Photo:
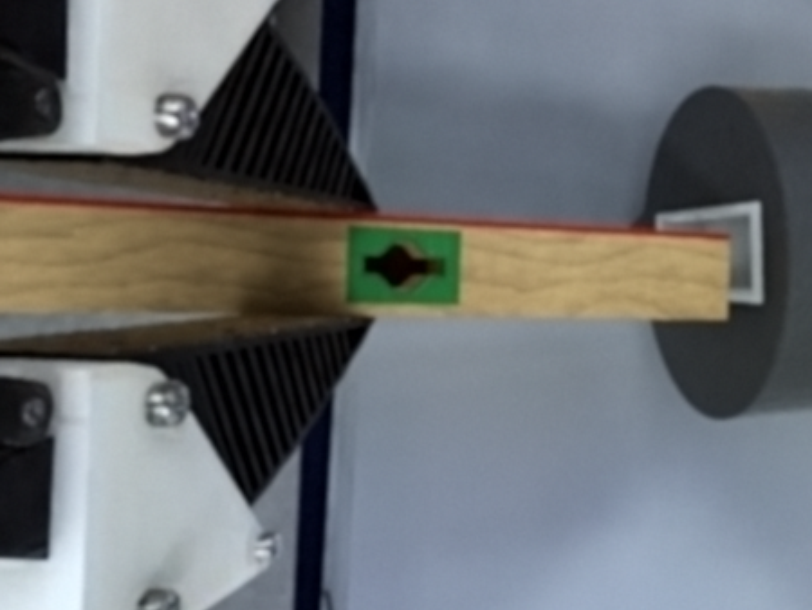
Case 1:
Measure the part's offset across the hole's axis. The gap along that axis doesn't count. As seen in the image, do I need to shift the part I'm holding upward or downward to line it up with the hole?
upward

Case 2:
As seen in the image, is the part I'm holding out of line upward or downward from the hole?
downward

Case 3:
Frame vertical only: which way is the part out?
Toward the bottom

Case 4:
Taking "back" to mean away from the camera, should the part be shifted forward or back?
back

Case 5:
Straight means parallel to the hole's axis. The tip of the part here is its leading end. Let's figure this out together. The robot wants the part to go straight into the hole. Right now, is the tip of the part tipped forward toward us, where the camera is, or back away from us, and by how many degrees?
Back away from us, 7 degrees.

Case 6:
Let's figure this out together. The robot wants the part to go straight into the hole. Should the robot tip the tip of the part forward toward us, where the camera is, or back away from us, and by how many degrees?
Forward toward us, 7 degrees.

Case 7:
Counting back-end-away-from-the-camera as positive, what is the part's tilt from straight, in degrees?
-7 degrees

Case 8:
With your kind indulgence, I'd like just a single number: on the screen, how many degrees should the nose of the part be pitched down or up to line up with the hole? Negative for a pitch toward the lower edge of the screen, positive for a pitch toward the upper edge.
+4°

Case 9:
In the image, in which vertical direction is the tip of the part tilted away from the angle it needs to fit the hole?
Down

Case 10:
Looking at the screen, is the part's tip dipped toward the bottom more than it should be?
Yes
